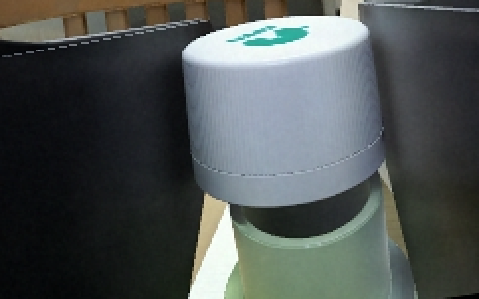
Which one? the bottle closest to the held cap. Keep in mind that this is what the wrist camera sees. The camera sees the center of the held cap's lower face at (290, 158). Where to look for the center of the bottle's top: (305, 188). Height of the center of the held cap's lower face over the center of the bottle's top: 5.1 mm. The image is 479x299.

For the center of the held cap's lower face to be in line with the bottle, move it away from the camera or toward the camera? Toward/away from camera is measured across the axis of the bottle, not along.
Toward
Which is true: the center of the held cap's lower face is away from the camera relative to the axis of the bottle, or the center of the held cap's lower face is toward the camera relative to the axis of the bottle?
Away
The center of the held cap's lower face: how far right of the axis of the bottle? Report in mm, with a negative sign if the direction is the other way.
-2
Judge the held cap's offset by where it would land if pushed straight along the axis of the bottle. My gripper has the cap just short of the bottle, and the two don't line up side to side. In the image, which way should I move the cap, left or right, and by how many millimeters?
Right, 2 mm
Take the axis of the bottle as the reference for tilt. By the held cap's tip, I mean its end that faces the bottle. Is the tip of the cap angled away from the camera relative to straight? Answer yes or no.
no
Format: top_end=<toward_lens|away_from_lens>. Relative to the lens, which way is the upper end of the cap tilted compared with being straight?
top_end=away_from_lens
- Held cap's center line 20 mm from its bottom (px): (276, 38)
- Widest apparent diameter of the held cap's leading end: 193 px
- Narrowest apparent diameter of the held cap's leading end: 83 px
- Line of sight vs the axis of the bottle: 52°
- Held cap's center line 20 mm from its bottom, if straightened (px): (274, 47)
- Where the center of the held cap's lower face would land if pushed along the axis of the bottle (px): (294, 184)
